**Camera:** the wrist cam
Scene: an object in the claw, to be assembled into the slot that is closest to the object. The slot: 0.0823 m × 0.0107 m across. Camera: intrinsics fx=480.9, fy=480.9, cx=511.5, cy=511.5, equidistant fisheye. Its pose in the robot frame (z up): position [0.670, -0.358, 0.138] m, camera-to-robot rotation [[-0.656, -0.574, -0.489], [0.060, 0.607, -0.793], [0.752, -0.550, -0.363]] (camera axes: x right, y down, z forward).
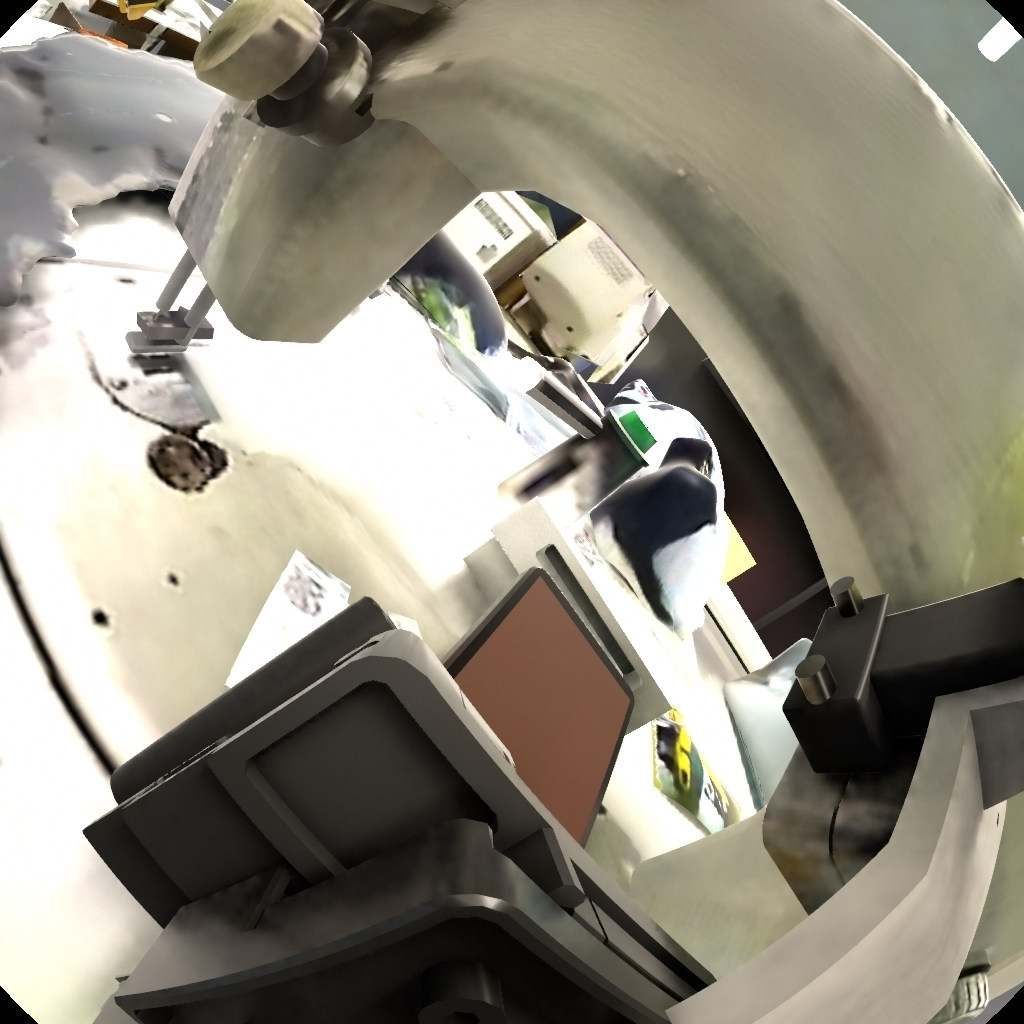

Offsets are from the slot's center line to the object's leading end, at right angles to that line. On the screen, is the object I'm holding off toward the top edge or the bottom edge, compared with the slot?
bottom
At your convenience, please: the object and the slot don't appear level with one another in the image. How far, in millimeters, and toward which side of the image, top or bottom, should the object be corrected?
Toward the top, 4.4 mm
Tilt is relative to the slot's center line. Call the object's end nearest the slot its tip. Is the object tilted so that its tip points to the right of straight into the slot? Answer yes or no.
yes
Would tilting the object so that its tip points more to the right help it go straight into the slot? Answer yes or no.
no
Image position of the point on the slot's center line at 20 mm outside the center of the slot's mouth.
(587, 629)
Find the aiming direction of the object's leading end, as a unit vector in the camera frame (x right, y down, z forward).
[0.39, -0.31, 0.87]
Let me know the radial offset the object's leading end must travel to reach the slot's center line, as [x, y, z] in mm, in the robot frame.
[1.5, -2.4, 3.8]
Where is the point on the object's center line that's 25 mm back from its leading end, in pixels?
(567, 667)
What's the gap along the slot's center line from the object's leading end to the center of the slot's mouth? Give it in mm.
Unclear when looking along the axis: roughly 0 to 18 mm. A side view would settle it.
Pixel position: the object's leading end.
(584, 635)
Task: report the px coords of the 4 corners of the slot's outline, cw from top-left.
(533, 553), (552, 541), (644, 684), (625, 695)
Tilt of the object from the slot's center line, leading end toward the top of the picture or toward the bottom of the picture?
Up
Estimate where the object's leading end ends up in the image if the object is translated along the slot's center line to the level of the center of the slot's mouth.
(586, 629)
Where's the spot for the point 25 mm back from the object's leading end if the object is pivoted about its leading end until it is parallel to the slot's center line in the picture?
(580, 649)
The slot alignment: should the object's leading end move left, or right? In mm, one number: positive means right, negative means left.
1.7
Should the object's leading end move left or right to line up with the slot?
Right
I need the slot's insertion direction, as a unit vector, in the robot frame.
[-0.63, -0.74, -0.21]
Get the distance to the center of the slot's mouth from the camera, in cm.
22.9 cm
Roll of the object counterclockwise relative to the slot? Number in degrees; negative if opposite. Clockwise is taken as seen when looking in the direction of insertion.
-1
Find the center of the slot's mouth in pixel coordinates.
(589, 620)
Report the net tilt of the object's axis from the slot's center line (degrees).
23
